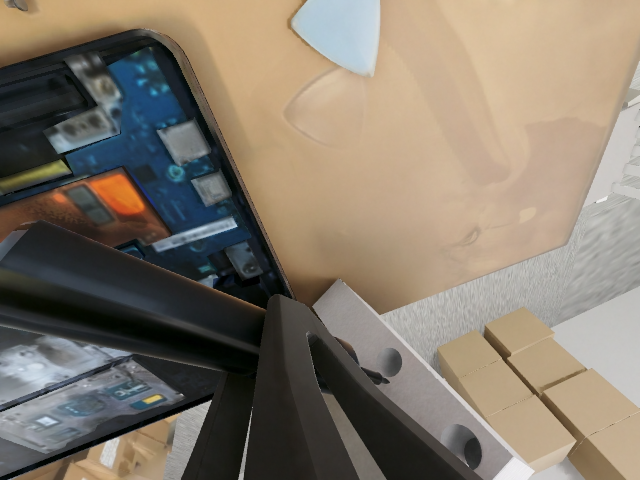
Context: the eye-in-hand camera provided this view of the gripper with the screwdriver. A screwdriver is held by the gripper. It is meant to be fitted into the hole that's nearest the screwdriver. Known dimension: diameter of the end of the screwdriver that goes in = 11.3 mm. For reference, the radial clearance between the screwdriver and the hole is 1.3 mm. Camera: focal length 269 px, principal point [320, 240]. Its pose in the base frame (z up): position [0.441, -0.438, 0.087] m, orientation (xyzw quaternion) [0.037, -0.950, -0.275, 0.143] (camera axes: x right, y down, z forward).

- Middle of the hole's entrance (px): [388, 362]
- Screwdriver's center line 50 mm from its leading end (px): [314, 359]
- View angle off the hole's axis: 29.8°
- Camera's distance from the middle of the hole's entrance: 14.7 cm
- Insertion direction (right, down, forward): [0.59, 0.58, 0.56]
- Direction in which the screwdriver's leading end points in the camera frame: [0.66, 0.47, 0.59]
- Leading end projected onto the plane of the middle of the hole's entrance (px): [392, 384]

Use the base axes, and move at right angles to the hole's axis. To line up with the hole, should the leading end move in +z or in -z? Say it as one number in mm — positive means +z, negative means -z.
-9.6

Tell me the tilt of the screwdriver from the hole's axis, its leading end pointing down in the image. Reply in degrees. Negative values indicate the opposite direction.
-5.3

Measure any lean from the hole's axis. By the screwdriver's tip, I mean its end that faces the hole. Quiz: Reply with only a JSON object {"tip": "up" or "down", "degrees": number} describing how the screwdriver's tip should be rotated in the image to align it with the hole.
{"tip": "down", "degrees": 5.3}

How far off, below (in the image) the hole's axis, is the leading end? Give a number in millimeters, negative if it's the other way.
10.1

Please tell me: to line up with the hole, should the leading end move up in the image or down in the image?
Up

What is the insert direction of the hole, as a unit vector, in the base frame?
[-0.72, 0.69, 0.00]

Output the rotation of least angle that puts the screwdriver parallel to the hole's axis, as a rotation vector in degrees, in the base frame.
[2, 2, -7]

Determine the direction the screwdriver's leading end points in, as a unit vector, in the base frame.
[-0.80, 0.60, -0.06]
